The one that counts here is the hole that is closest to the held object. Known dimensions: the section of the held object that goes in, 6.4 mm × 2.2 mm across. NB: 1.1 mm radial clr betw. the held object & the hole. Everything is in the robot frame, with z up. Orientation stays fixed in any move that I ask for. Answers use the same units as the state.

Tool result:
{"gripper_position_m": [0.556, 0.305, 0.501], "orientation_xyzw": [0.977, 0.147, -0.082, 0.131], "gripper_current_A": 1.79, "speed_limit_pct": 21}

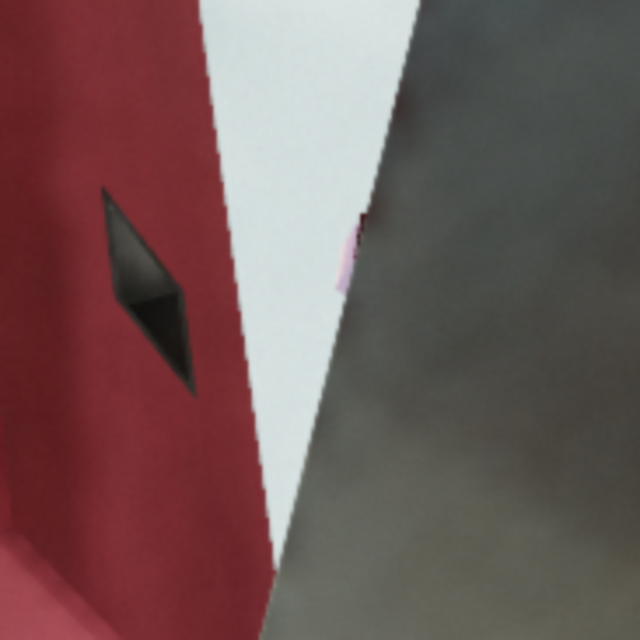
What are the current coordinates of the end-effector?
[0.556, 0.305, 0.501]
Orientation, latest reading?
[0.977, 0.147, -0.082, 0.131]
